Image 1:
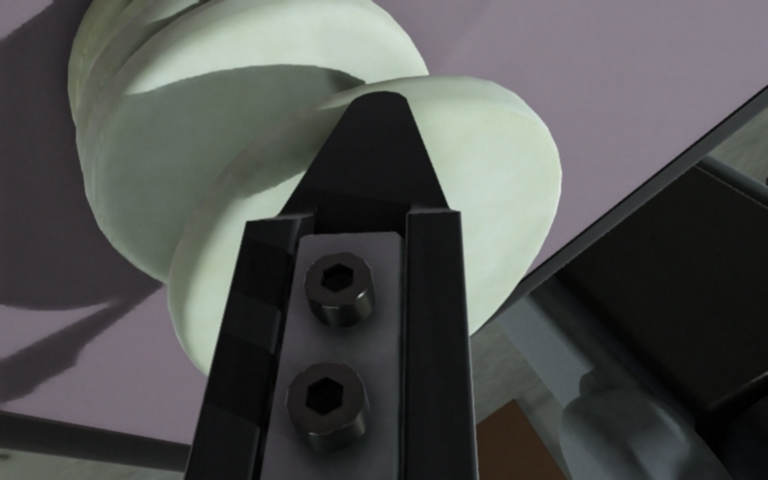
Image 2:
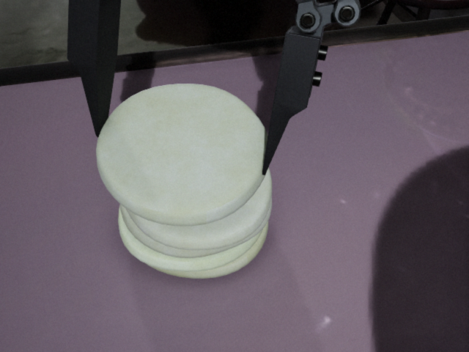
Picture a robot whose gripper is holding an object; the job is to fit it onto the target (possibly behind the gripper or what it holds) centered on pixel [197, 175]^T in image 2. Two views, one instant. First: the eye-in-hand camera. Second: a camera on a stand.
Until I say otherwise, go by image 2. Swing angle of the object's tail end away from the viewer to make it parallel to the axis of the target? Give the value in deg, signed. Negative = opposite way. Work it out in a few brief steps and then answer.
If it were straight, the object would be seen about 42° from end-on
It's seen about 41° from end-on
Its tail end leans 42 - 41 = 1° toward the viewer, so its leading end points away from the viewer
Answer: 1
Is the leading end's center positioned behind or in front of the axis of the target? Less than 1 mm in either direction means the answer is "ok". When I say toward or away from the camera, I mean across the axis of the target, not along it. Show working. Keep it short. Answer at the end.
Image 2: leading end at [184, 154], target at [197, 175]
Image 1: leading end at [373, 248], target at [293, 180]
Let g be the gap along the axis, d the offset away from image 2's camera, and s the offset to the right in image 2
s ≈ -5.6 mm
In image 2 it looks 9.0 mm out along the axis: 0.64 g + 0.77 d + 0.01 s = 9.0
In image 1 it looks 7.6 mm across the axis (right is positive): -0.98 d - 0.19 s = 7.6
Solving: g = 22.2 mm, d = -6.7 mm
Answer: in front
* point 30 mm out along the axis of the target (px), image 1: [346, 284]
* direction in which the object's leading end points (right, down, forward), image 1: [-0.43, -0.66, 0.62]
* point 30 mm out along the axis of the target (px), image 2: [196, 130]
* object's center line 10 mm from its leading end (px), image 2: [183, 139]
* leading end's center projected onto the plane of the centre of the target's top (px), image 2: [185, 186]
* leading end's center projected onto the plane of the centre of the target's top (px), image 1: [332, 177]
